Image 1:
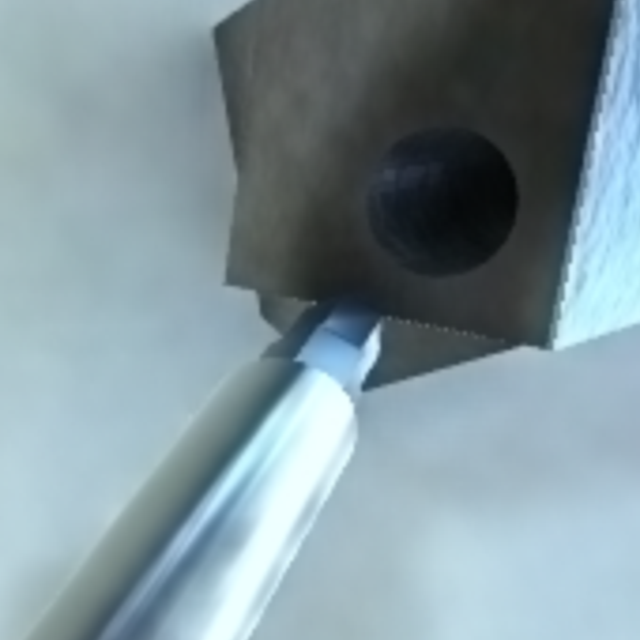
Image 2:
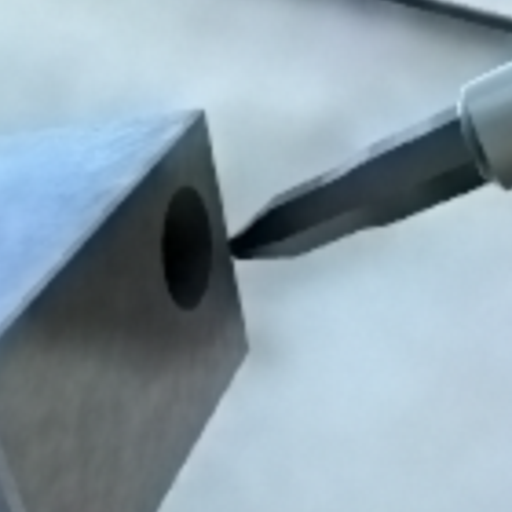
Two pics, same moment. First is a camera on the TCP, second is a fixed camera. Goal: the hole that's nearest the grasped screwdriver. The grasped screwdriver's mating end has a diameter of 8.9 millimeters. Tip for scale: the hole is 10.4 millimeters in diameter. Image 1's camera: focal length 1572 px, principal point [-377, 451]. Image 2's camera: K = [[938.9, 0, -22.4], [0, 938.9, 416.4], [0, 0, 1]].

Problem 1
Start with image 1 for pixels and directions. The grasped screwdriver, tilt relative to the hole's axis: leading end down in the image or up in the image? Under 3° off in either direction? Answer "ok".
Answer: up

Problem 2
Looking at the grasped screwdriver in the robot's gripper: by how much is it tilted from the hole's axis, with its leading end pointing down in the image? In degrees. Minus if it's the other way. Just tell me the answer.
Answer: -14.9

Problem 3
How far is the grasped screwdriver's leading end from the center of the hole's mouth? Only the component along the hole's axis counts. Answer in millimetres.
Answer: 0.4 mm

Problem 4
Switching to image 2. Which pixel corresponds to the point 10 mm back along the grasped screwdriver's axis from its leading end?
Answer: [339, 202]

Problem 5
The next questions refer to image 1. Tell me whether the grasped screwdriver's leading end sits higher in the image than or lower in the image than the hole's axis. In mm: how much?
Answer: 5.9 mm lower

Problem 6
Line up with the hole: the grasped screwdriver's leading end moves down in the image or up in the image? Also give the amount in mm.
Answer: 5.9 mm up

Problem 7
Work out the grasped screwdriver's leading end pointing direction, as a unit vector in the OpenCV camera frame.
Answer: [0.56, -0.40, 0.72]

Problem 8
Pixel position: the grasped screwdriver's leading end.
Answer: [357, 307]

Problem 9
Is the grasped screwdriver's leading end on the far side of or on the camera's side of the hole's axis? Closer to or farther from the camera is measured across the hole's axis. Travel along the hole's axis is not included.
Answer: far side

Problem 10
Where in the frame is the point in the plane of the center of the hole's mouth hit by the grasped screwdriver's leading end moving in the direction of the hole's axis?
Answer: [360, 307]

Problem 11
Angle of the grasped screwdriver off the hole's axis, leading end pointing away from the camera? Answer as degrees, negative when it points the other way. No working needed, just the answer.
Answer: 14.1

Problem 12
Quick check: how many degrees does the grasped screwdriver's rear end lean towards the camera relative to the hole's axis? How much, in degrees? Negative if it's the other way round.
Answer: 14.1

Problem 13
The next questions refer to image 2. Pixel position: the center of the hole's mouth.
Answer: [188, 249]

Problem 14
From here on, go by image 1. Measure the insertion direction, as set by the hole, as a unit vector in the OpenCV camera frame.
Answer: [0.80, -0.19, 0.57]

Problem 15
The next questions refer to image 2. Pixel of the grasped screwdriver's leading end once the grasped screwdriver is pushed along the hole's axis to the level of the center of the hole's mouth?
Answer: [229, 249]

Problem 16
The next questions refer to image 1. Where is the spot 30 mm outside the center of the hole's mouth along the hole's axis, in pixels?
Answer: [179, 255]

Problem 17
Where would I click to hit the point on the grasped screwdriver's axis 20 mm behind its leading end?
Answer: [287, 413]

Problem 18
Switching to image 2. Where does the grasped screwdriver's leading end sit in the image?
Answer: [233, 249]

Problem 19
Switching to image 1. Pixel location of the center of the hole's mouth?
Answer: [439, 202]

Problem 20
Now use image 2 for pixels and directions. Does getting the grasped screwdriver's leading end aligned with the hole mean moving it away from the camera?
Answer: no

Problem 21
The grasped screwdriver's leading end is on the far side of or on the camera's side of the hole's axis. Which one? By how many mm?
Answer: 9.4 mm to the far side

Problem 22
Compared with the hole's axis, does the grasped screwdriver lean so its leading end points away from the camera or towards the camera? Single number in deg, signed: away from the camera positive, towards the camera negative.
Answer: 0.6
